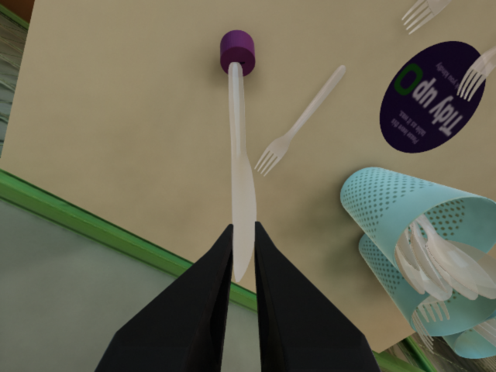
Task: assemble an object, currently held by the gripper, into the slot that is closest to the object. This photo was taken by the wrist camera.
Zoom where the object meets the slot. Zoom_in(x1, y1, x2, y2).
zoom_in(180, 20, 280, 120)
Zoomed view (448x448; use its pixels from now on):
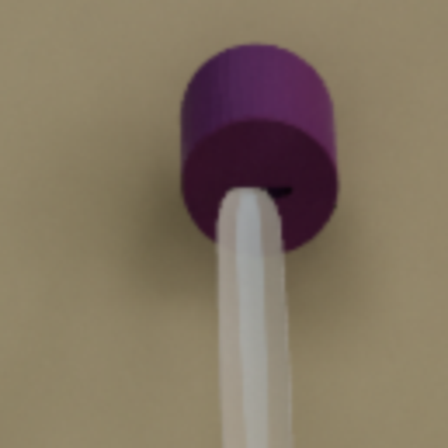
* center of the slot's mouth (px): [260, 194]
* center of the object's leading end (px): [247, 188]
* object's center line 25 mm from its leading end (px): [252, 291]
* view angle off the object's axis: 37°
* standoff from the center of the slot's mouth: 4.7 mm
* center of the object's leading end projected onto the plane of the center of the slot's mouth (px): [246, 168]
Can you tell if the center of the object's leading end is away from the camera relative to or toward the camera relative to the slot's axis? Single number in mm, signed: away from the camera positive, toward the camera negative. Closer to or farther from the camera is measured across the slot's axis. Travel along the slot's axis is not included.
-5.8
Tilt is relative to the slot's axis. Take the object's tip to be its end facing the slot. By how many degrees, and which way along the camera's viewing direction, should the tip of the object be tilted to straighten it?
6° toward the camera
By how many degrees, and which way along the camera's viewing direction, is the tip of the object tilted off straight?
6° away from the camera
